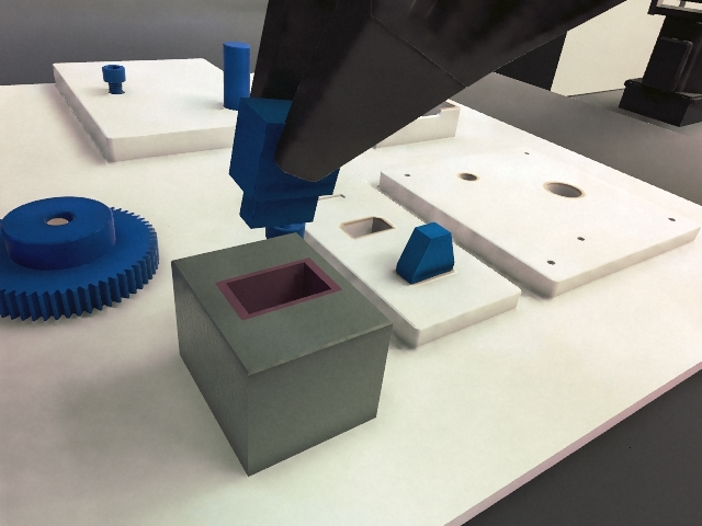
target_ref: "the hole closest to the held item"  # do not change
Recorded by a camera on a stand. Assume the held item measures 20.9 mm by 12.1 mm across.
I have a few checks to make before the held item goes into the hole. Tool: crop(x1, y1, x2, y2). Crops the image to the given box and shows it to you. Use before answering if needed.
crop(160, 130, 360, 330)
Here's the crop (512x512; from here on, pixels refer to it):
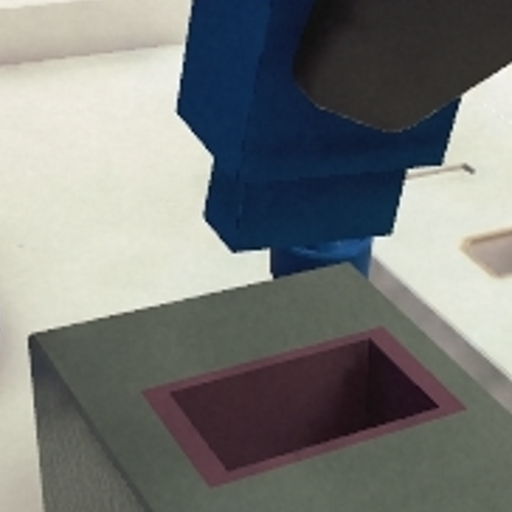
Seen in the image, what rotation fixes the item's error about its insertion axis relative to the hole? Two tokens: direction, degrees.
clockwise 2.3
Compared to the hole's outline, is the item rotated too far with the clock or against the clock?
against
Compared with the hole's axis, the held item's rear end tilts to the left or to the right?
Right
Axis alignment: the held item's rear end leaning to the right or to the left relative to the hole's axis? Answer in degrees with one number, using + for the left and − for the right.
-9.7
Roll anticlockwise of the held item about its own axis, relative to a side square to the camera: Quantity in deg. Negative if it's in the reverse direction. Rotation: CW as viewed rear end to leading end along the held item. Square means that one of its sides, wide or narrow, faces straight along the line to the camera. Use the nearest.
35.4
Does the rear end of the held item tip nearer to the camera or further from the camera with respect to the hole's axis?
Nearer
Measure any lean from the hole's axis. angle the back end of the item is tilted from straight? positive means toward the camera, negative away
+2.8°
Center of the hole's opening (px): (304,399)
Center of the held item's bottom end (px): (294,220)
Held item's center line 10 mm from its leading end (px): (316,123)
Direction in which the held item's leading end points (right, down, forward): [-0.27, 0.80, 0.54]
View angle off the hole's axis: 54.9°
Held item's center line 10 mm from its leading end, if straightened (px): (296,118)
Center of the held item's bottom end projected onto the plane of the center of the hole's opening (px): (289,406)
